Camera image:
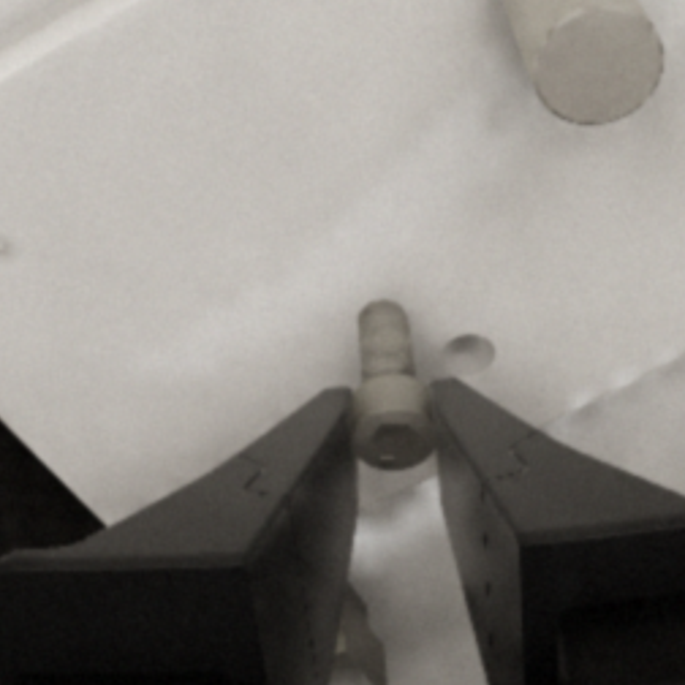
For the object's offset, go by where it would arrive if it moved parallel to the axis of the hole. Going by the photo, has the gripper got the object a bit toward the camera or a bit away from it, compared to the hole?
A bit toward the camera, 12.0 mm.

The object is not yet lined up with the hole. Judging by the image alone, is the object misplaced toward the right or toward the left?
Toward the left

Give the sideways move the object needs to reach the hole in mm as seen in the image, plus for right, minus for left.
+12.7 mm
